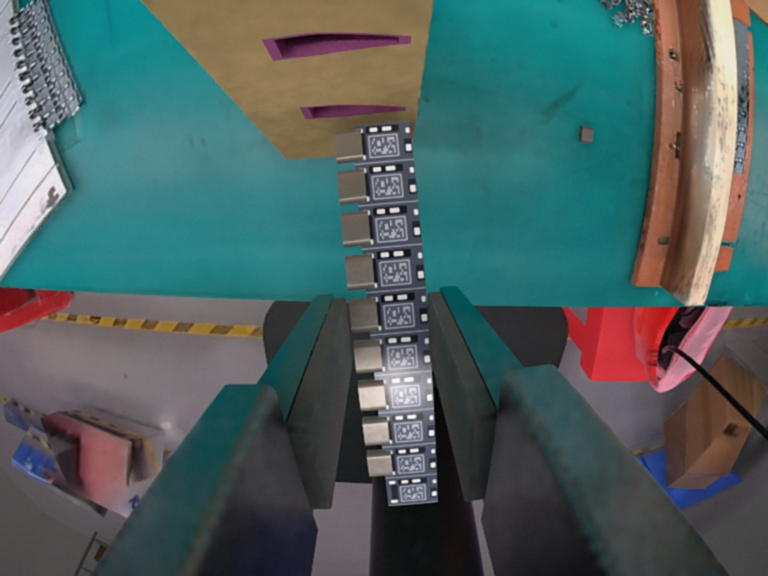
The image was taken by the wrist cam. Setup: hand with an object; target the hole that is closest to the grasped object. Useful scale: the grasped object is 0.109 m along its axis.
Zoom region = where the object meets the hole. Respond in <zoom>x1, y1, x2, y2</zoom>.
<zoom>170, 50, 590, 470</zoom>
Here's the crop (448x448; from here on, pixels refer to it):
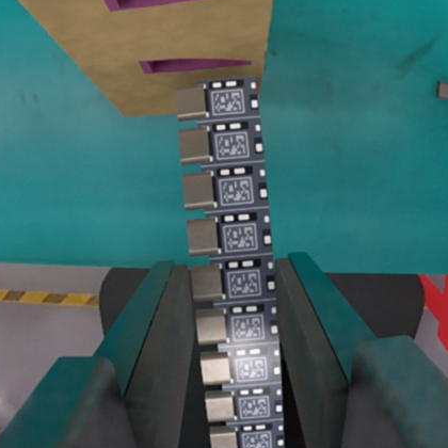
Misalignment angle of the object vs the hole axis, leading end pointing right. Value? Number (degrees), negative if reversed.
-5
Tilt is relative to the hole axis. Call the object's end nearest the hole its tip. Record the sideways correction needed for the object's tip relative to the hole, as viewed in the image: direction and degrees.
Right, 5°
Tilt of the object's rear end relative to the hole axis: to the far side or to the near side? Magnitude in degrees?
far side, 3°
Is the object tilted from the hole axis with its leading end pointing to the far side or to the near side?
near side
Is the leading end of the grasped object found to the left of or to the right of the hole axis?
right
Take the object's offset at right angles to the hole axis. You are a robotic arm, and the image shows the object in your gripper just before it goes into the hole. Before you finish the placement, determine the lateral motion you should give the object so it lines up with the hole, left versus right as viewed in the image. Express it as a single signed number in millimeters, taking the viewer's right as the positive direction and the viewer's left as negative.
-4.9 mm
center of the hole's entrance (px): [195, 64]
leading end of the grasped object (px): [215, 79]
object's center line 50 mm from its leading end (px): [236, 283]
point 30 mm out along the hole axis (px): [195, 180]
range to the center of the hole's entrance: 9.8 cm
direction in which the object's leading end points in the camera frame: [-0.10, -0.99, -0.08]
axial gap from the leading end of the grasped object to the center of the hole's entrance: 4.6 mm
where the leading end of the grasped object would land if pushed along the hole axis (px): [215, 62]
